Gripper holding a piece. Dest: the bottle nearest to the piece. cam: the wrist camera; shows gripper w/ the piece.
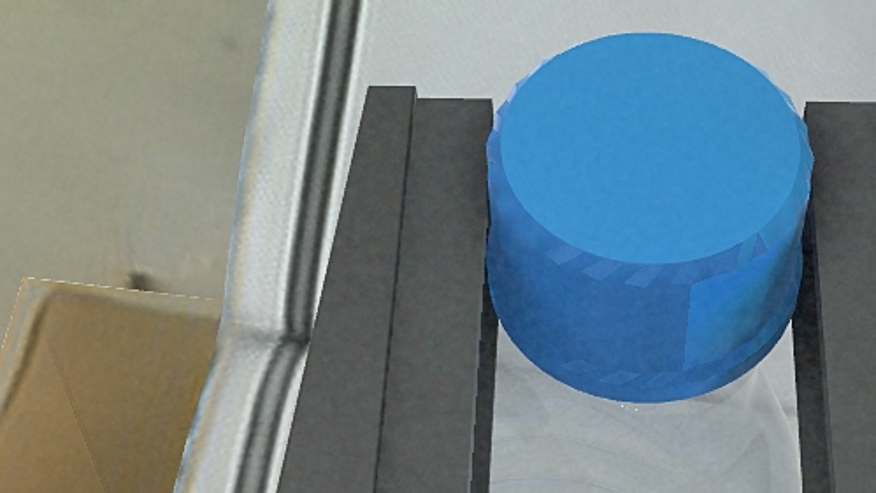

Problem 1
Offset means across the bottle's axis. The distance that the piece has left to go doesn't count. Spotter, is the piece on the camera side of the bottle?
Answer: No
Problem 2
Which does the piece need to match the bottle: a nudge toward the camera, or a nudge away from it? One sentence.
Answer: It needs a nudge toward the camera.
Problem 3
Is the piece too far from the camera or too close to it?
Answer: Too far from the camera, by 1 mm.
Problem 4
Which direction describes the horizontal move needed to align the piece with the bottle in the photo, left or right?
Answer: Right
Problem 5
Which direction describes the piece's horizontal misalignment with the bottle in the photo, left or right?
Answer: Left
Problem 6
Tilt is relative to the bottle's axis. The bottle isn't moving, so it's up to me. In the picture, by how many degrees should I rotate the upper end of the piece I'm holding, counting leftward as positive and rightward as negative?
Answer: -7°
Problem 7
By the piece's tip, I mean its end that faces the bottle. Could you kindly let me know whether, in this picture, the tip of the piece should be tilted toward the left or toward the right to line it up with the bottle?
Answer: The tip should be tilted toward the left.
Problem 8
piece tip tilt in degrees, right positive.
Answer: 7
